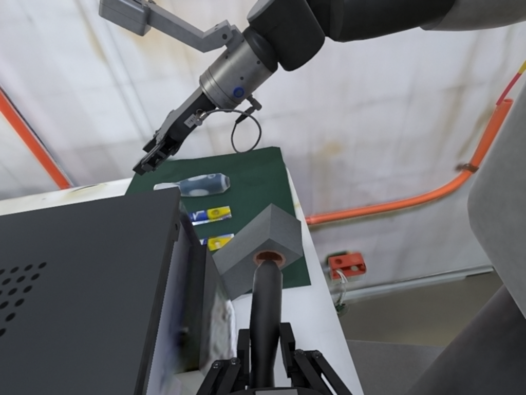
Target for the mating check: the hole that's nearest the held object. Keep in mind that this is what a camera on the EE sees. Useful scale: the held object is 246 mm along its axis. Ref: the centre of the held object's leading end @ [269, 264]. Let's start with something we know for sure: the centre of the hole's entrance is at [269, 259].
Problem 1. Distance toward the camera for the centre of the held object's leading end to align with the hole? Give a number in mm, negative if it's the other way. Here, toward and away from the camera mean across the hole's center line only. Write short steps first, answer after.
Leading end at [269, 264], hole at [269, 259]
Gap along the axis ≈ 8.8 mm
Pushed straight in, it lands at [269, 256]
Its miss has a component of 3.6 px toward the camera
Scale that way ≈ 0.66 px/mm
Offset = 3.6 / 0.66 = 5.5 mm
Final answer: -5.5
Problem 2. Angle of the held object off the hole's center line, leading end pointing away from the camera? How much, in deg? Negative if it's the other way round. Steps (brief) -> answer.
Leading end at [269, 264]
50 mm back along its center line: [265, 323]
If it were straight, that would be at [265, 323]
The difference has a component of 0.1 px toward the camera
At about 0.59 px/mm, that's 0.1 / 0.59 = 0.2 mm
Its tail end leans asin(0.2 / 50) = 0° that way
Final answer: 0
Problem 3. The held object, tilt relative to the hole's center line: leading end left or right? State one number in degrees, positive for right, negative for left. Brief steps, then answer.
Leading end at [269, 264]
50 mm back along its center line: [265, 323]
If it were straight, that would be at [265, 323]
The difference has a component of 0.1 px left
At about 1.38 px/mm, that's 0.1 / 1.38 = 0.1 mm
Its tail end leans asin(0.1 / 50) = 0° that way
Final answer: 0
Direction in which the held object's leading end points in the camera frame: [0.07, -0.66, 0.75]
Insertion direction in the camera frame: [0.07, -0.67, 0.74]
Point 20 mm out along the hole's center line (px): [268, 279]
